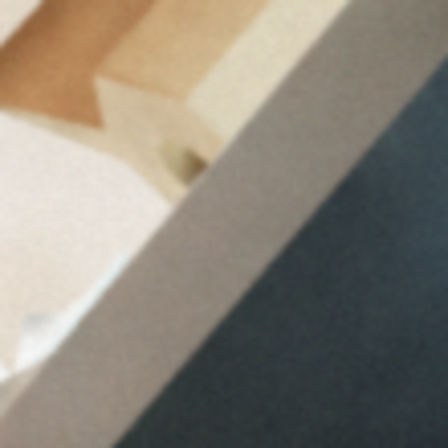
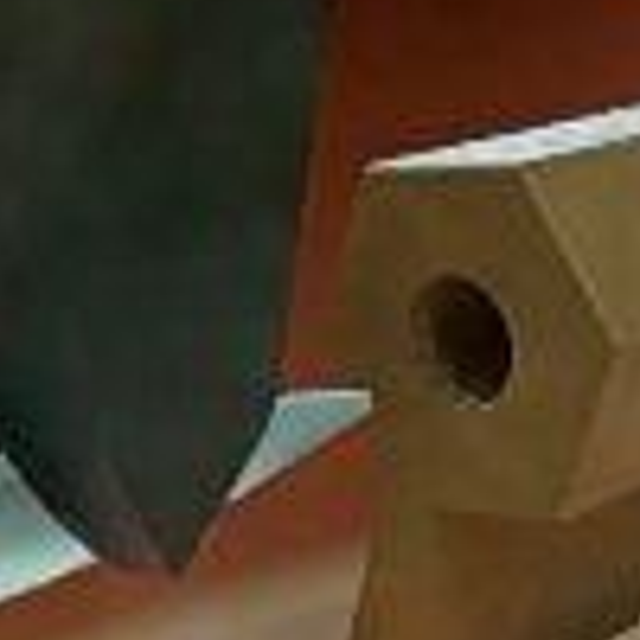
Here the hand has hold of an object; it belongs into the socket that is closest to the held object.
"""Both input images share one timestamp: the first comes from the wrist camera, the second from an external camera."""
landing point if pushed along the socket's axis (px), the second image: (468, 366)
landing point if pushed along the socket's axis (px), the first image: (193, 180)
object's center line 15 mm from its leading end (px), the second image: (213, 452)
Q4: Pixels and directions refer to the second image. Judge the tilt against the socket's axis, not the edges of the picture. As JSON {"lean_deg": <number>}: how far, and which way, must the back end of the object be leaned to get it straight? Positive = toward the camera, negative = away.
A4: {"lean_deg": -10}
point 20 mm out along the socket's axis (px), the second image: (238, 413)
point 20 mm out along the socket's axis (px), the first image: (62, 328)
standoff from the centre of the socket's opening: 10 mm
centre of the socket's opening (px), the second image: (458, 342)
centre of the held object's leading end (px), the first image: (127, 257)
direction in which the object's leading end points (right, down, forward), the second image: [0.47, -0.16, 0.87]
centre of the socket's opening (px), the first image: (194, 173)
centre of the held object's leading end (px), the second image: (362, 401)
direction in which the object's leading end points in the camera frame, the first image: [0.47, -0.77, 0.43]
